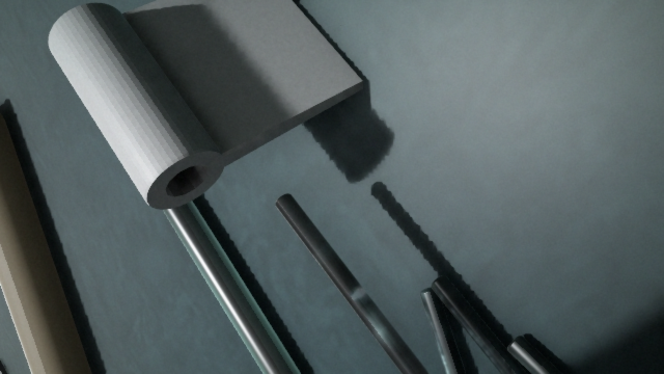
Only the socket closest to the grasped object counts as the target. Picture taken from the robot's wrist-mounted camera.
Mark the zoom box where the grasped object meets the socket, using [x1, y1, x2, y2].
[120, 10, 420, 310]
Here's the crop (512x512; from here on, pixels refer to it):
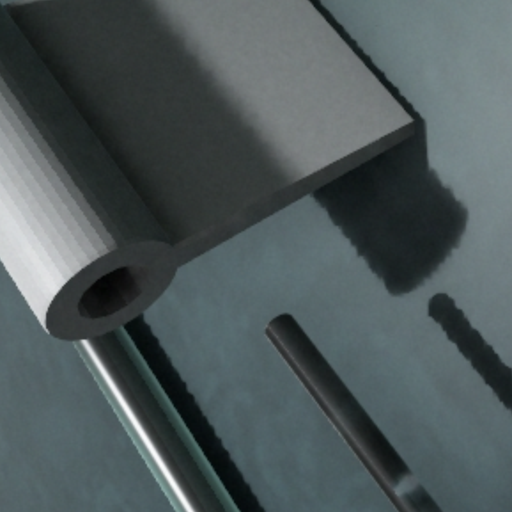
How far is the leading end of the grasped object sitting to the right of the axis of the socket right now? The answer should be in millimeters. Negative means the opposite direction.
14
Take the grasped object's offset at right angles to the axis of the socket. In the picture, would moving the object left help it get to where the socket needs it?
Yes
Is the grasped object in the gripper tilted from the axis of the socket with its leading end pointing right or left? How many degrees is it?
left, 0.8 degrees
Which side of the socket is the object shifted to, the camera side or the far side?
The far side, 12 mm.
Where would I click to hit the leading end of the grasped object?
(276, 322)
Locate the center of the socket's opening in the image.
(114, 292)
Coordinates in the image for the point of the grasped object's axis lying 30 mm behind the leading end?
(416, 506)
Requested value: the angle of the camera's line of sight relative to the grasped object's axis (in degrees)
68.6 degrees
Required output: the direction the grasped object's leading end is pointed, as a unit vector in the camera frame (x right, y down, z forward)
[-0.59, -0.73, 0.33]
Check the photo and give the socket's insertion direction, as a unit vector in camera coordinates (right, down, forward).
[-0.58, -0.74, 0.33]
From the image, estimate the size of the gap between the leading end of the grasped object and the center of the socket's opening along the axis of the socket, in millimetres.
11 mm
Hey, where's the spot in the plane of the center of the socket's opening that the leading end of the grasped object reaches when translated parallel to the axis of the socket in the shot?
(232, 263)
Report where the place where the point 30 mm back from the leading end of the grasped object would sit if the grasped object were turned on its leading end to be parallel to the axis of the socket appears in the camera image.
(413, 508)
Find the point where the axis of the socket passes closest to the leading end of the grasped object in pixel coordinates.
(159, 358)
